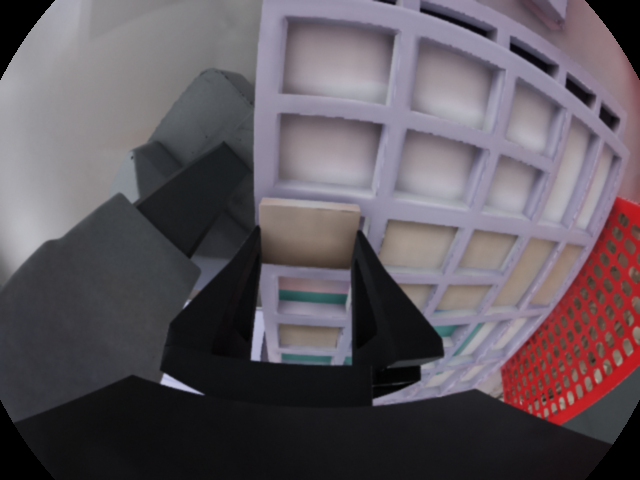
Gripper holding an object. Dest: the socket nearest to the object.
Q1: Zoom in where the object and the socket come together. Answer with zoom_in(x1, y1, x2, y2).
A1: zoom_in(150, 100, 400, 350)
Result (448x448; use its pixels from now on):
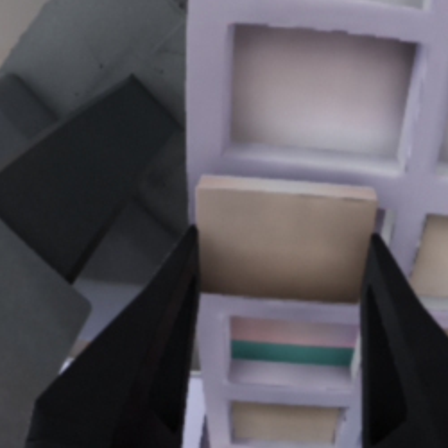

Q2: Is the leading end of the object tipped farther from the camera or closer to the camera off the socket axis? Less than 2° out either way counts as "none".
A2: Farther

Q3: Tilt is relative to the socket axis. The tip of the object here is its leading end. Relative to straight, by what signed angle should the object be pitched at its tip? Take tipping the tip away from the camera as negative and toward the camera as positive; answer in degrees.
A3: +2.8°

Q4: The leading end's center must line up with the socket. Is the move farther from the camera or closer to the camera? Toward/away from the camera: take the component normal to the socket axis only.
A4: Farther

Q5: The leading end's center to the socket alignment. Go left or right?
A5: Right

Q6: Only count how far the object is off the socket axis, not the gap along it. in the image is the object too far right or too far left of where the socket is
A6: too far left

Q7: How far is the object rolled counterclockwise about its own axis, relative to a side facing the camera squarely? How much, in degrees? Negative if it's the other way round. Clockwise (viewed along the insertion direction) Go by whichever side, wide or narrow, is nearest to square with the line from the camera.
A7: 0.0
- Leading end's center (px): (283, 234)
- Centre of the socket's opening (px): (304, 255)
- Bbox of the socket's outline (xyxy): [221, 195, 397, 307]
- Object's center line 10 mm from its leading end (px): (282, 250)
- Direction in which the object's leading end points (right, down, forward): [-0.01, -0.51, 0.86]
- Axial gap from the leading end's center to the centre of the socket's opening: 3.9 mm
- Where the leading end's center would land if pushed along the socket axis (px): (284, 228)
